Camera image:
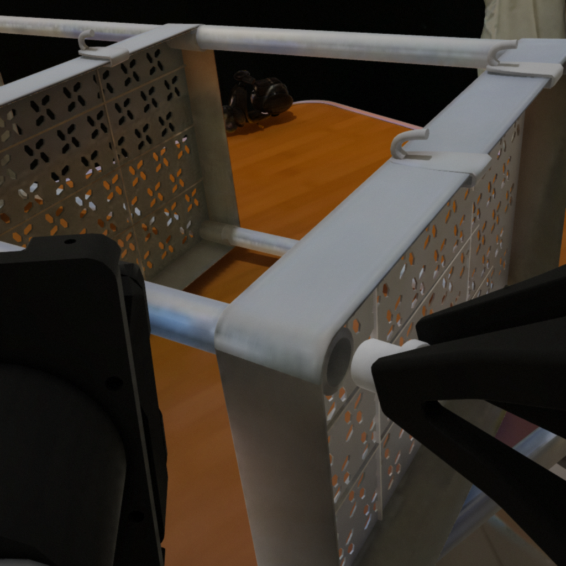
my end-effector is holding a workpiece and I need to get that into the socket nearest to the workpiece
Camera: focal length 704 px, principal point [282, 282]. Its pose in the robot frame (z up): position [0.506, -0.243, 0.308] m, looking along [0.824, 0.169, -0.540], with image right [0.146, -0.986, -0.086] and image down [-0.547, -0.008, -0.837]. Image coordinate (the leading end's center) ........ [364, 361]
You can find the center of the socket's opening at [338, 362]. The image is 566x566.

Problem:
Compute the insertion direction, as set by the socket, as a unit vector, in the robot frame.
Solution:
[0.39, 0.92, 0.00]
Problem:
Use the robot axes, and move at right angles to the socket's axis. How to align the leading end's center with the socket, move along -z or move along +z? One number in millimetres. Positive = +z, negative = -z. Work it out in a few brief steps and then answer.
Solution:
Move down in the image ≈ 2.1 mm, along [-0.63, 0.27, -0.73]
Move farther from the camera ≈ 2.1 mm, along [0.67, -0.28, -0.68]
z: 2.1 × -0.73 + 2.1 × -0.68 = -3.0 mm
Answer: -3.0
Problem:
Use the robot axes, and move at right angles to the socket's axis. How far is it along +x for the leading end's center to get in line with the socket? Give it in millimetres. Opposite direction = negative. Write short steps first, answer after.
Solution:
Move down in the image ≈ 2.1 mm, along [-0.63, 0.27, -0.73]
Move farther from the camera ≈ 2.1 mm, along [0.67, -0.28, -0.68]
x: 2.1 × -0.63 + 2.1 × 0.67 = 0.1 mm
Answer: 0.1
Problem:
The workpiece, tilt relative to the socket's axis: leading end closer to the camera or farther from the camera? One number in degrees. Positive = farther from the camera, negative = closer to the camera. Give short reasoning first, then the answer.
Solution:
Leading end at [364, 361]
10 mm back along its center line: [397, 373]
If it were straight, that would be at [400, 372]
The difference has a component of 2.2 px closer to the camera
At about 1.23 px/mm, that's 2.2 / 1.23 = 1.8 mm
Its tail end leans asin(1.8 / 10) = 10° that way, so its leading end points farther from the camera
Answer: 10
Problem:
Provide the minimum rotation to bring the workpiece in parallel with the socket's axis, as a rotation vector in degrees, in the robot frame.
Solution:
[5, -2, 9]
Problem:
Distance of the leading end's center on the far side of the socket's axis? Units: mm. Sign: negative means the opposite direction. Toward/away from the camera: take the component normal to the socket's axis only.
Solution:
-2.1
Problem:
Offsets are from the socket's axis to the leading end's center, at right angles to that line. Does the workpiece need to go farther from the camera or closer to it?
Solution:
Farther from the camera, by 2.1 mm.
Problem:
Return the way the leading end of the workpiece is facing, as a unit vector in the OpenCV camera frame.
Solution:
[-0.75, -0.21, 0.63]
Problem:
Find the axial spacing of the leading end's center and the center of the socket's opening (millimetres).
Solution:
7.6 mm
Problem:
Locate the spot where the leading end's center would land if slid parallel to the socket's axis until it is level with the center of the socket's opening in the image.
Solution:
[338, 353]
